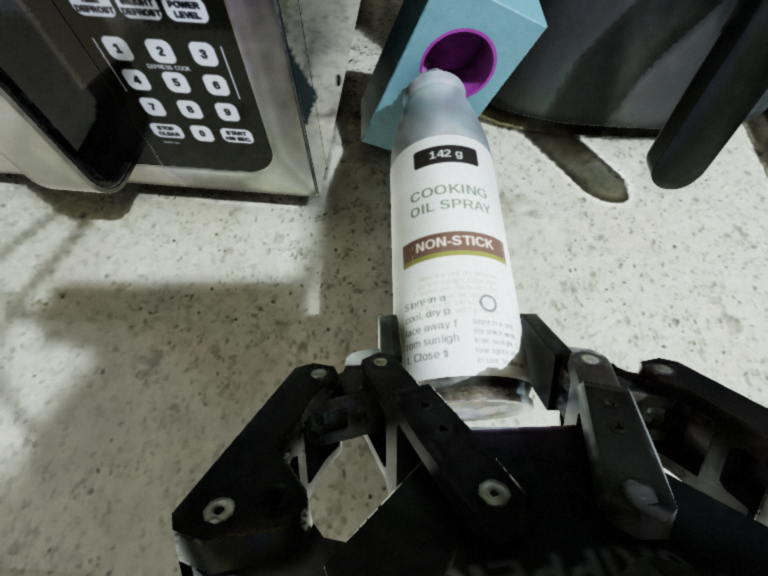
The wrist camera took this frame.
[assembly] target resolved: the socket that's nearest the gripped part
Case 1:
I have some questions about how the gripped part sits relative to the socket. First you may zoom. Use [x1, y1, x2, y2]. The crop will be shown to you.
[190, 0, 590, 400]
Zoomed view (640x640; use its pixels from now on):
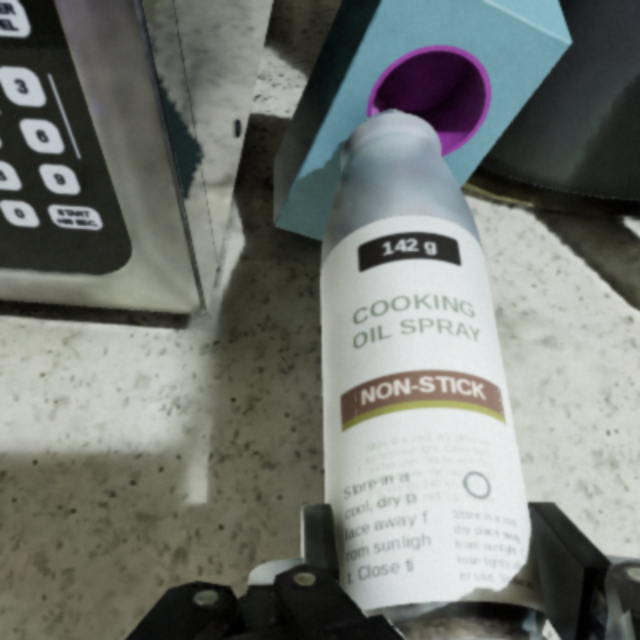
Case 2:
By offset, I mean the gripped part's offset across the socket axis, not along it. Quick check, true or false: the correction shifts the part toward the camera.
True
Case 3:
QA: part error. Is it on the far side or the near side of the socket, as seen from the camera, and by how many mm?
Far side, 3.0 mm
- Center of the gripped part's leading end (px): (388, 140)
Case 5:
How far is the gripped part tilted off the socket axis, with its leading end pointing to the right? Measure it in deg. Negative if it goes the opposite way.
0
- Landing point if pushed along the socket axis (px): (387, 125)
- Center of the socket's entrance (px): (428, 108)
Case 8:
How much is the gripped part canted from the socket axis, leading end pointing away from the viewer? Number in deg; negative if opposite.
0
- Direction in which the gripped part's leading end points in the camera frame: [-0.01, -0.90, 0.44]
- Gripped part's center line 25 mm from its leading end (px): (393, 187)
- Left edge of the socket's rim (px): (372, 121)
